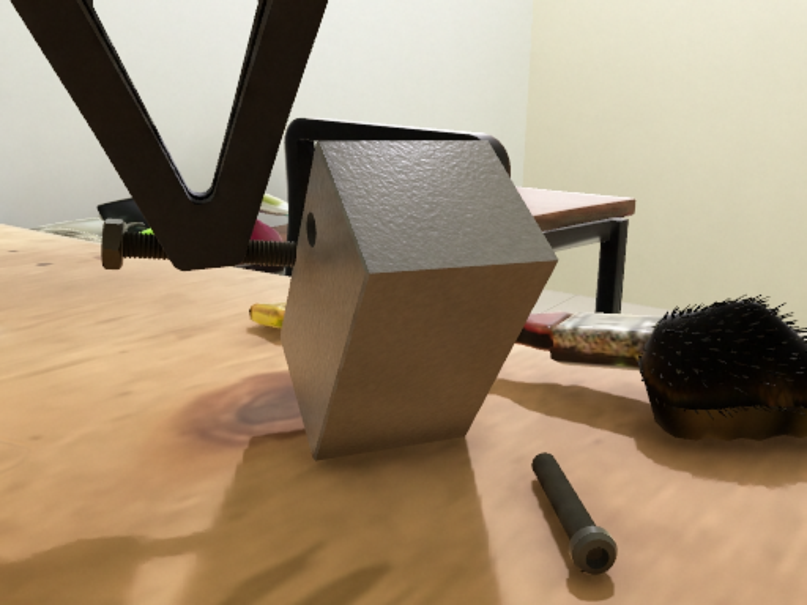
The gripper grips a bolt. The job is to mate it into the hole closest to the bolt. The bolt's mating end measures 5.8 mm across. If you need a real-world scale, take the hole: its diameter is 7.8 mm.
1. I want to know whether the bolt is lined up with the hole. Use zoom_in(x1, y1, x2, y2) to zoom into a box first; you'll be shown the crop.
zoom_in(180, 210, 340, 370)
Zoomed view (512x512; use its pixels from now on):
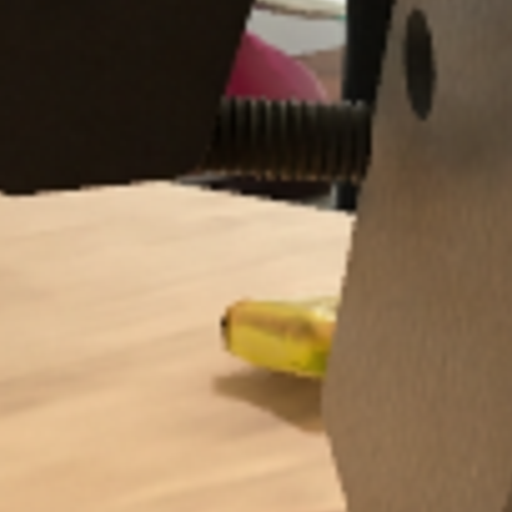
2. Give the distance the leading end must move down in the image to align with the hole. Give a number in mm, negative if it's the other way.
-5.4
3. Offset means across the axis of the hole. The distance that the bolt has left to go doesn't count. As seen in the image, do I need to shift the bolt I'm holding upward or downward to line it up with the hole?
upward
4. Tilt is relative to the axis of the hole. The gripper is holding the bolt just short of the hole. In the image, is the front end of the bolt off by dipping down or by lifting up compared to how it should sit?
down
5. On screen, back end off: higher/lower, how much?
Higher, 6.6°
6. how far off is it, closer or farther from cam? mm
farther, 6.1 mm
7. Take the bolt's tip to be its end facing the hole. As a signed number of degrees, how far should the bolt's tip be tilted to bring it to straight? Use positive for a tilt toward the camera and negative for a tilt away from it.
-5.9°
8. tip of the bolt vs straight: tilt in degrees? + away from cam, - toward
-5.9°
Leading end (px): (366, 143)
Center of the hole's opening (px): (418, 63)
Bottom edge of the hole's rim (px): (422, 121)
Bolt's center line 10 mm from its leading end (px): (225, 135)
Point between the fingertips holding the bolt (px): (94, 175)
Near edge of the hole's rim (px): (434, 62)
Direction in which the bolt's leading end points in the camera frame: [0.96, 0.04, 0.28]
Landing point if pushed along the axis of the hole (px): (401, 141)
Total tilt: 8.8°
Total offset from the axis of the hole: 8.2 mm
